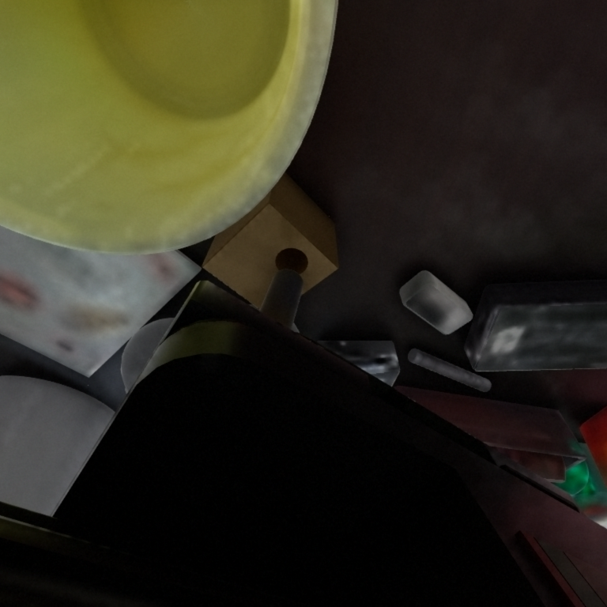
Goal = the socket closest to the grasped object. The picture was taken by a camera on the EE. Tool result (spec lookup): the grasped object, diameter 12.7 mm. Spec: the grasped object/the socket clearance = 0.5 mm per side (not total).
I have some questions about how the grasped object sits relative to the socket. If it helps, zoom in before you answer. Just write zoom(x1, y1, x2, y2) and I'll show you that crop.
zoom(230, 230, 350, 350)
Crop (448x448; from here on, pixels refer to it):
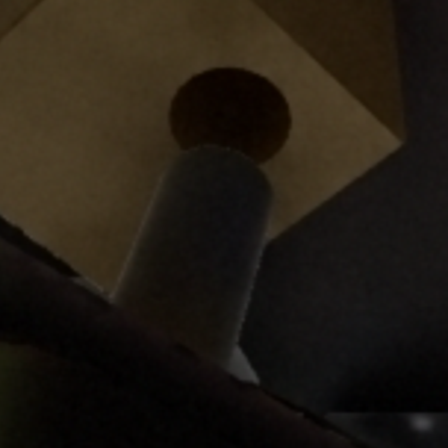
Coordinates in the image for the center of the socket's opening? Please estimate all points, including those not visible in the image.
(230, 120)
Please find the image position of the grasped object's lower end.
(218, 192)
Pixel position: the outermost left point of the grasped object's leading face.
(161, 182)
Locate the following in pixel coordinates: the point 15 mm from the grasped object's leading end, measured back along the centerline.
(189, 276)
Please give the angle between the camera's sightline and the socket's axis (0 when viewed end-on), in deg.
34
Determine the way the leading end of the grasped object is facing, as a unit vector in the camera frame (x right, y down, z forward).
[0.16, -0.61, 0.77]
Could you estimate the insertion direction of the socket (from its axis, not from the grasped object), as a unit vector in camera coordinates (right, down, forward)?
[0.02, -0.65, 0.76]
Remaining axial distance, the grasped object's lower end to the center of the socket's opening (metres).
0.0076 m
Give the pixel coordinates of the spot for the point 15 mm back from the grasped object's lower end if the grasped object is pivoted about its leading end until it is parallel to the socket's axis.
(209, 281)
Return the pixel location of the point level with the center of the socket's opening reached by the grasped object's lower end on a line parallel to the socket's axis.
(222, 152)
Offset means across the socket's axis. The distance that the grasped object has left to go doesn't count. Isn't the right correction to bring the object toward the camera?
Yes
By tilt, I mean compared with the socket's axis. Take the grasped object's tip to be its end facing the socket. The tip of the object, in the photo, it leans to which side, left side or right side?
right
